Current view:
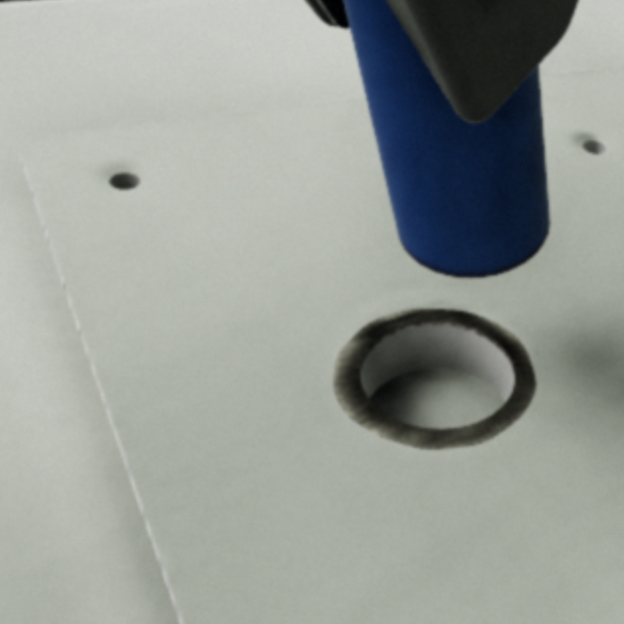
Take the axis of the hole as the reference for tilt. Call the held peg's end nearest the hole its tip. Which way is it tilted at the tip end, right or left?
right
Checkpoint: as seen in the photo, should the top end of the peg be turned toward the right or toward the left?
right
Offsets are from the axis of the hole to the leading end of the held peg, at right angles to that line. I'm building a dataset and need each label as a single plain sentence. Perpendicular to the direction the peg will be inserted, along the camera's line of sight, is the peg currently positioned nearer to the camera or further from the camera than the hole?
It is positioned further from the camera.
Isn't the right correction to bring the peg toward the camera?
Yes
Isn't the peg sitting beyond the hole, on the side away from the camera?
Yes
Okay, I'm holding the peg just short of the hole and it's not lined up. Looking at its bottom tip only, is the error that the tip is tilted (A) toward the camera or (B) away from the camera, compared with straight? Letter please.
B
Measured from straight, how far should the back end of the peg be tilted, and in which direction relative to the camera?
6°, away from the camera
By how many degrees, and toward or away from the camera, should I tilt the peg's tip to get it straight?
6 degrees, toward the camera.
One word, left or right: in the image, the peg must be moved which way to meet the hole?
left
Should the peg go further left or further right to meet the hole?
left
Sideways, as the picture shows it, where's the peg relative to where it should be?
Too far right
